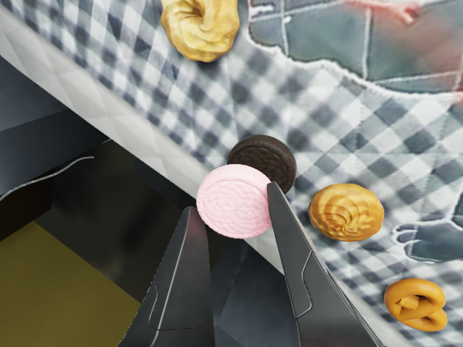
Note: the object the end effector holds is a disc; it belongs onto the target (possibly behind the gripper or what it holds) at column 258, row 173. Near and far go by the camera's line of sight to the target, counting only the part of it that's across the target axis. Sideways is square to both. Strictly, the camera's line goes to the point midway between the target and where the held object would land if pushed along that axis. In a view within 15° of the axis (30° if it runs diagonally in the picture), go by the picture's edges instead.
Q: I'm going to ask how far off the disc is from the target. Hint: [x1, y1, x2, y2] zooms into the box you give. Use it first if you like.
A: [170, 120, 310, 260]
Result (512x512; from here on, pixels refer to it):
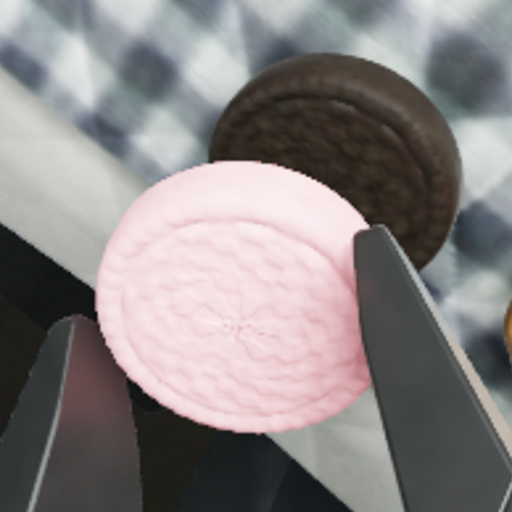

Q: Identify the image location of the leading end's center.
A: [249, 282]

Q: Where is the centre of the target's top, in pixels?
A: [321, 195]

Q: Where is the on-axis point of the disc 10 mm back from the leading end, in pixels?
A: [237, 327]

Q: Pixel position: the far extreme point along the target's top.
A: [273, 277]

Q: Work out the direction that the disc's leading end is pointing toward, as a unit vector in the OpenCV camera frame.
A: [0.18, -0.49, 0.85]

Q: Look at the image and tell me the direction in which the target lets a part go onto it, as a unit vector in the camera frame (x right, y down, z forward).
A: [0.37, -0.51, 0.78]

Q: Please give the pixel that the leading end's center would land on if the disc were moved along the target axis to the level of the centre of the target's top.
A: [303, 191]

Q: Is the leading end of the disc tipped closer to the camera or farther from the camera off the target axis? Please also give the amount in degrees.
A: 7 degrees farther

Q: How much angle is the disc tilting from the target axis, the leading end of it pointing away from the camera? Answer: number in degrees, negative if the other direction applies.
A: 7

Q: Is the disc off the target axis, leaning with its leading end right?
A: no

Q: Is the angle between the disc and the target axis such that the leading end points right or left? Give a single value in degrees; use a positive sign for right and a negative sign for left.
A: -9
